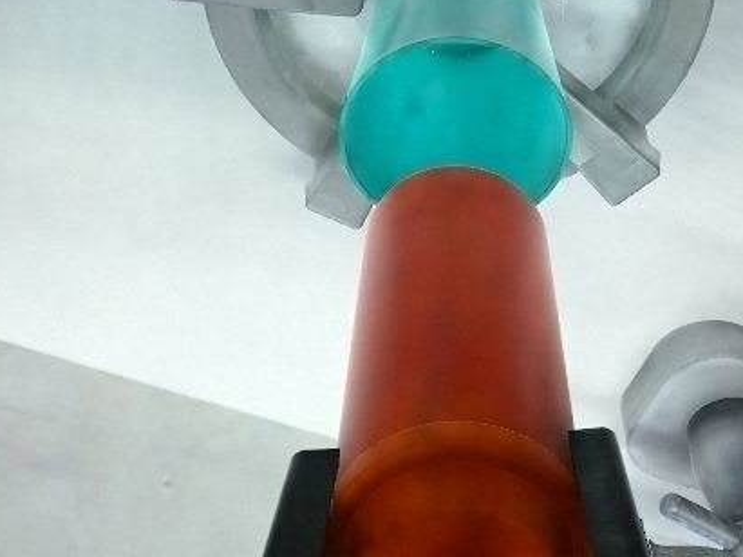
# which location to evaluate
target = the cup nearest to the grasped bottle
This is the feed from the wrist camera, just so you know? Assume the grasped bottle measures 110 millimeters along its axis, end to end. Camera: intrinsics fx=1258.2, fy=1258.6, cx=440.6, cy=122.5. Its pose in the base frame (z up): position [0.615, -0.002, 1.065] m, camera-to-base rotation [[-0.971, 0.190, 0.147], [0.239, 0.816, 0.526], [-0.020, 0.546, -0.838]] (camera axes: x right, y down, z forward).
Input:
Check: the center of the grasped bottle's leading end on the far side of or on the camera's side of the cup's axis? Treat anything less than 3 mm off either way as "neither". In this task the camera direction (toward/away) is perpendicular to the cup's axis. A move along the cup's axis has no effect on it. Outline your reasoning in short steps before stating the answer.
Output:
Leading end at (456, 242), cup at (455, 140)
Gap along the axis ≈ 26.2 mm
Pushed straight in, it lands at (457, 164)
Its miss has a component of 23.9 px away from the camera
Scale that way ≈ 3.97 px/mm
Offset = 23.9 / 3.97 = 6.0 mm
Final answer: far side
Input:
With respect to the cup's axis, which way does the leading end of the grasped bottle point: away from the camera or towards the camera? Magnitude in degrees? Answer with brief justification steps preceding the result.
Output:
If it were straight, the grasped bottle would be seen about 39° from end-on
It's seen about 31° from end-on
Its rear end leans 39 - 31 = 8° towards the camera, so its leading end points away from the camera
Final answer: 8° away
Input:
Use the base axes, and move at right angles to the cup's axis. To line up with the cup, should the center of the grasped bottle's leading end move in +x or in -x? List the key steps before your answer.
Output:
Move right ≈ -0.5 mm, along [-0.97, 0.25, 0.00]
Move away from the camera ≈ -6.0 mm, along [0.25, 0.97, 0.00]
x: -0.5 × -0.97 + -6.0 × 0.25 = -1.0 mm
Final answer: -x
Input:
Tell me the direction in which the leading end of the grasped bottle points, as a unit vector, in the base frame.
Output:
[0.02, 0.13, -0.99]
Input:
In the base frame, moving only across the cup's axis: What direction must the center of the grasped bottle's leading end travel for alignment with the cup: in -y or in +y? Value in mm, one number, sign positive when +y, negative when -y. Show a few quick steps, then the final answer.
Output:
Move right ≈ -0.5 mm, along [-0.97, 0.25, 0.00]
Move away from the camera ≈ -6.0 mm, along [0.25, 0.97, 0.00]
y: -0.5 × 0.25 + -6.0 × 0.97 = -5.9 mm
Final answer: -5.9
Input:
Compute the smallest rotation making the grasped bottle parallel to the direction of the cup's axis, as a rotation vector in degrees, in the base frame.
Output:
[-7, 1, 0]
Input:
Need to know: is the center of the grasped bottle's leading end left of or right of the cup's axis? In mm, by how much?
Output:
0.5 mm right
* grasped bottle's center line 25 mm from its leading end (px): (453, 317)
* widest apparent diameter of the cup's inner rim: 221 px
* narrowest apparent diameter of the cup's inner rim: 183 px
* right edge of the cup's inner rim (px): (567, 142)
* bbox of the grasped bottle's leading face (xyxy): [365, 162, 547, 318]
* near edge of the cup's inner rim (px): (457, 43)
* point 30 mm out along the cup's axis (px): (453, 230)
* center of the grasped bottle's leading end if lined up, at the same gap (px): (454, 217)
